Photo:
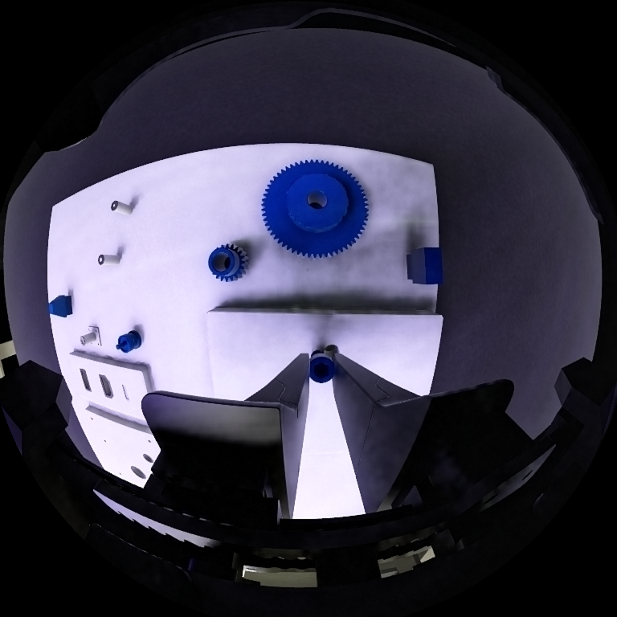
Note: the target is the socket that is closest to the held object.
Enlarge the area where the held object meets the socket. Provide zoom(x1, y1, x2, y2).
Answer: zoom(270, 320, 370, 420)
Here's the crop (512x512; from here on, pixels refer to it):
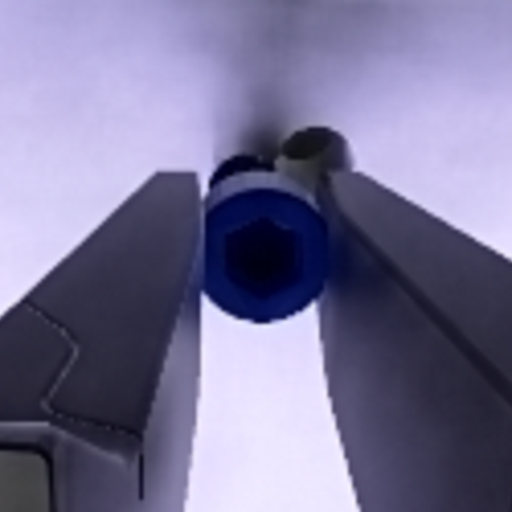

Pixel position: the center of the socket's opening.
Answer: (315, 164)

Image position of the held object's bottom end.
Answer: (244, 189)

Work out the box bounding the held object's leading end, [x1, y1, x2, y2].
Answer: [207, 152, 281, 224]

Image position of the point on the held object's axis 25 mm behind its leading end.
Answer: (259, 247)

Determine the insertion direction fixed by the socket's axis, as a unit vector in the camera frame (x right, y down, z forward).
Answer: [-0.04, -0.15, 0.99]

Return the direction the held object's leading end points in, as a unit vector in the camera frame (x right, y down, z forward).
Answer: [-0.01, 0.00, 1.00]

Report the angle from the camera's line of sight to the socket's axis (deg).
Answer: 22 degrees

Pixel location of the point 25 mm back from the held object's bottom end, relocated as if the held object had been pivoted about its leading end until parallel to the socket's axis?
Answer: (266, 285)

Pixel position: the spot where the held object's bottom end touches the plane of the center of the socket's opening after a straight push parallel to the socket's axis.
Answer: (243, 183)

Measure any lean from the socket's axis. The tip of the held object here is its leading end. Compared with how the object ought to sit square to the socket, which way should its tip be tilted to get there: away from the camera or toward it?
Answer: Toward it

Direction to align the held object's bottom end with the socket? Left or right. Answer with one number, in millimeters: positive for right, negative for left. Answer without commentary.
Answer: +9

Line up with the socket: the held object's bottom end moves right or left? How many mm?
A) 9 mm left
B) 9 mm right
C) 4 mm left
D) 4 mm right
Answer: B
